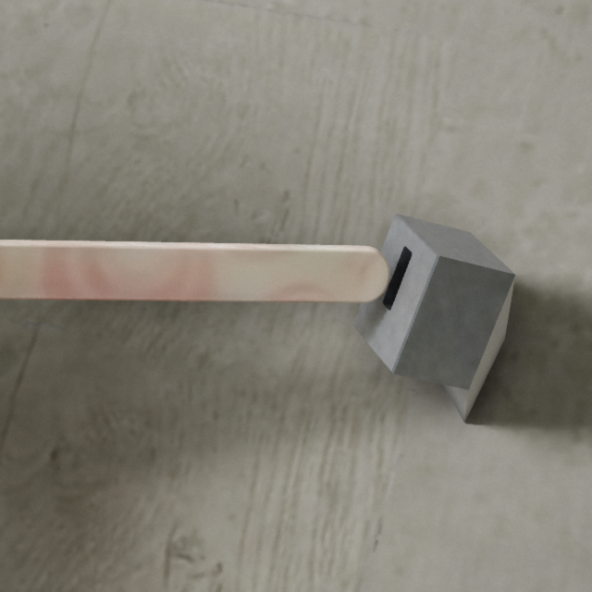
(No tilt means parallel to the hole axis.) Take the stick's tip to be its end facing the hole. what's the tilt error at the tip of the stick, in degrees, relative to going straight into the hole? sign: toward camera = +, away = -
+10°
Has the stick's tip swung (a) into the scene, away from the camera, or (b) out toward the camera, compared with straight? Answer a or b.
b
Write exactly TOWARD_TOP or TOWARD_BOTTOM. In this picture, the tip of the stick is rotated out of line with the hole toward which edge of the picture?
TOWARD_TOP
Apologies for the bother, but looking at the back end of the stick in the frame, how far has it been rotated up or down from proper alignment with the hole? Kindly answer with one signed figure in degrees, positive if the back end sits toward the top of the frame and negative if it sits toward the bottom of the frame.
-12°
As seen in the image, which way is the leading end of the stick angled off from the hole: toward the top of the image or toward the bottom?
top
